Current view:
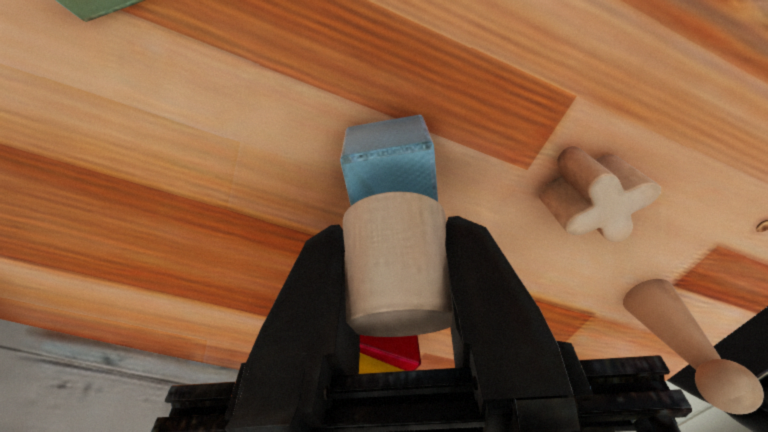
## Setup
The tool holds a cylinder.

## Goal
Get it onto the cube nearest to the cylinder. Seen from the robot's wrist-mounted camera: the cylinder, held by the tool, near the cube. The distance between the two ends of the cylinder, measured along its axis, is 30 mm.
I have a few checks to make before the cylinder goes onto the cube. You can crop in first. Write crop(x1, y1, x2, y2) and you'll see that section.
crop(230, 70, 560, 400)
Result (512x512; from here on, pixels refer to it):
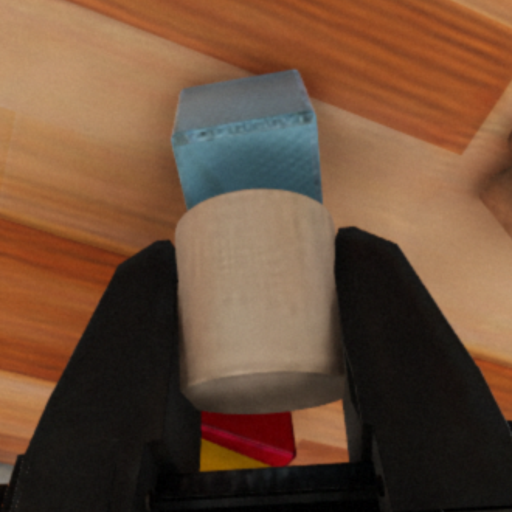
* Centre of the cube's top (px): [253, 194]
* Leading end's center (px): [254, 230]
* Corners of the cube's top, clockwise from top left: [167, 138], [316, 113], [328, 243], [199, 262]
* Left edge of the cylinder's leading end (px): [176, 236]
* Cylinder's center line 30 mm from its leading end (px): [266, 395]
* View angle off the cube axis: 30 degrees
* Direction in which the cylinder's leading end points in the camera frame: [-0.05, -0.87, 0.49]
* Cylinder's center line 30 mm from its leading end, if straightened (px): [267, 348]
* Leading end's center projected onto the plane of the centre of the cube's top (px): [250, 192]
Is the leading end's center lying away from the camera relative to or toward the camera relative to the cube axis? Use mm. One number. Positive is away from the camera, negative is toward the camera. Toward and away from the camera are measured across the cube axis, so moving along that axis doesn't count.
-0.4
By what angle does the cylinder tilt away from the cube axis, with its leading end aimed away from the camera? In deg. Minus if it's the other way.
-27
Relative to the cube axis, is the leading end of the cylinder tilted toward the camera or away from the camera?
Toward
